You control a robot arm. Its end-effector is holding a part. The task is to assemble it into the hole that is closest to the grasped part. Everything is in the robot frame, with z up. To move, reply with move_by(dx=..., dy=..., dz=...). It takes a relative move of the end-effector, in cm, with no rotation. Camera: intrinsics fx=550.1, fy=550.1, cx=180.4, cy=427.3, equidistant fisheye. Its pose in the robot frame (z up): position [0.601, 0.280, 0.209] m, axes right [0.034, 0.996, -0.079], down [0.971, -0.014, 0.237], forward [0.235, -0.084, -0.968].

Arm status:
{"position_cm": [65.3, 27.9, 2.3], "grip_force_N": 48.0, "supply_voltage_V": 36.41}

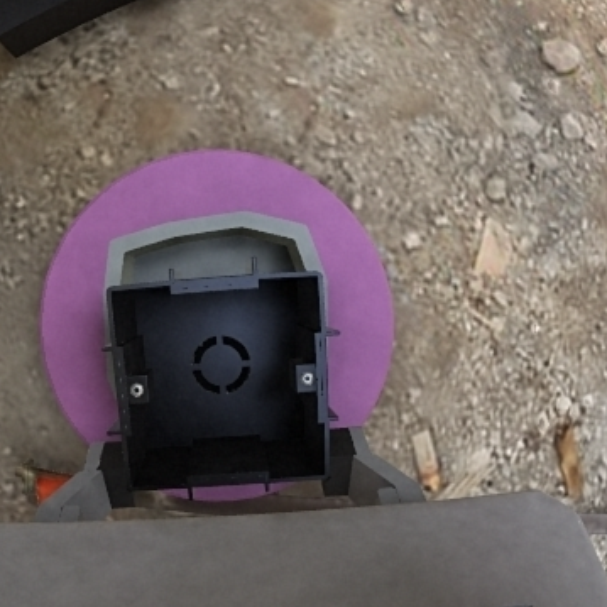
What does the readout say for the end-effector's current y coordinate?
27.9
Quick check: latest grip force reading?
48.0 N
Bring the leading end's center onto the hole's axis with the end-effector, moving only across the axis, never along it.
move_by(dx=-1.4, dy=-0.2, dz=0.0)
